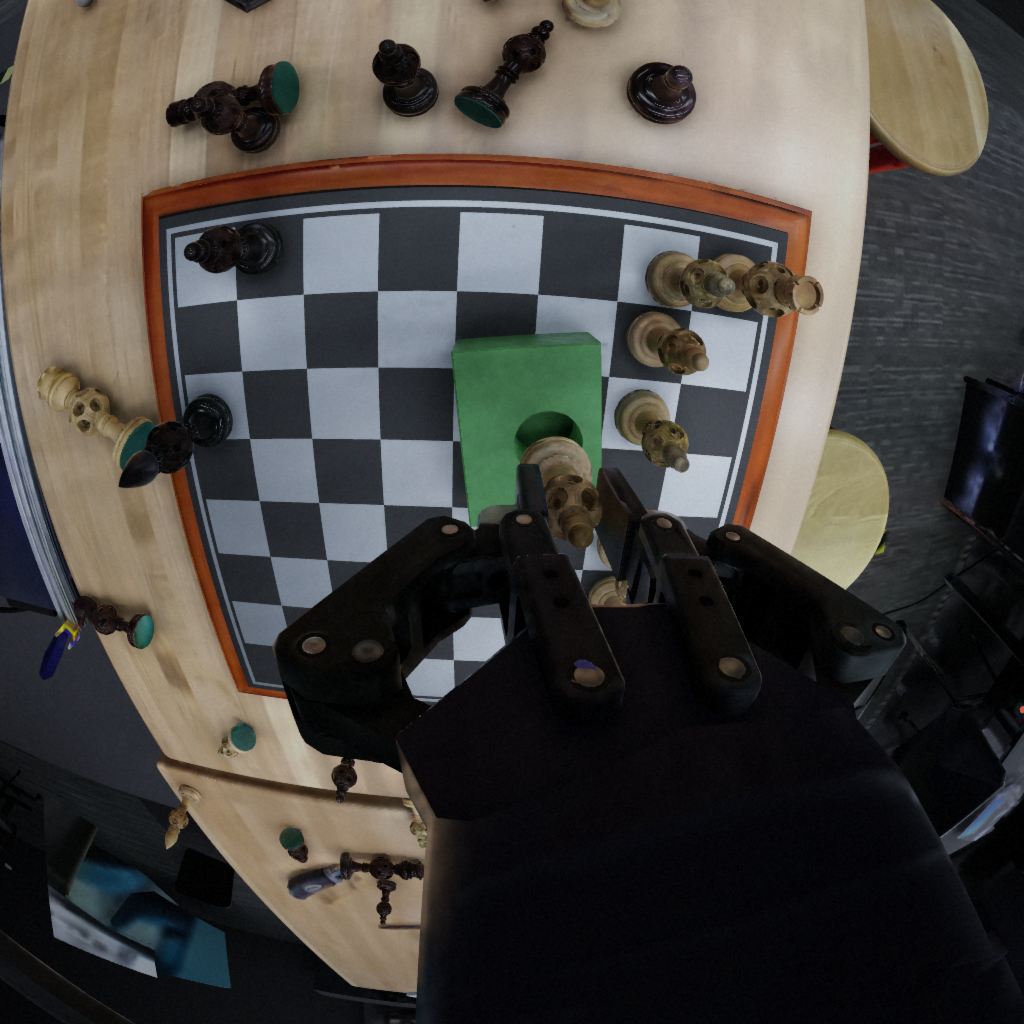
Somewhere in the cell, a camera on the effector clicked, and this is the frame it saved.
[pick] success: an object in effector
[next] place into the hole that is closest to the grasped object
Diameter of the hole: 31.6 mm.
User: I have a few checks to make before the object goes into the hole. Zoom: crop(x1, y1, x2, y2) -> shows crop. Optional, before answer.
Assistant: crop(360, 330, 670, 640)
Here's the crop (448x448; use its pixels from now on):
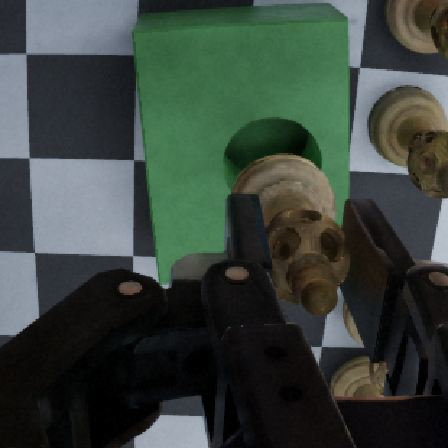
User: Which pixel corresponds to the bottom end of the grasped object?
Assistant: [280, 202]
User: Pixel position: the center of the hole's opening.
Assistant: [272, 164]
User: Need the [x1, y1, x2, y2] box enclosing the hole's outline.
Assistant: [222, 117, 321, 210]
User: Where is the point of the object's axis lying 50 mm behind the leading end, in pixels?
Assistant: [305, 269]
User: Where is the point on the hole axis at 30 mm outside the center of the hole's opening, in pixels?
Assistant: [282, 201]
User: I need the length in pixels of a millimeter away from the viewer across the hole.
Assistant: 2.9
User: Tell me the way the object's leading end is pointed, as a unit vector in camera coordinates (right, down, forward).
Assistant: [-0.03, -0.36, 0.93]
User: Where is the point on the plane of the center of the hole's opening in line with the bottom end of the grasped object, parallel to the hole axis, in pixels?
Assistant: [270, 164]
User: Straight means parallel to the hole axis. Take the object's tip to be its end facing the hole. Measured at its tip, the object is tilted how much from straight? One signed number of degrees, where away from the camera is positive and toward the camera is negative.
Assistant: +6.0°
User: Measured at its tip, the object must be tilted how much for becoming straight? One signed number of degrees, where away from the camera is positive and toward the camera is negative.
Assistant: -6.0°
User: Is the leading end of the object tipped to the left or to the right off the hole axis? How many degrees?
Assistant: Left, 2.1°
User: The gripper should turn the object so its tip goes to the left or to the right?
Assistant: So the tip goes to the right.
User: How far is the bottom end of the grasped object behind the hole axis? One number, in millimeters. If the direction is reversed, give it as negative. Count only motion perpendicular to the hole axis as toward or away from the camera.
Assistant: 0
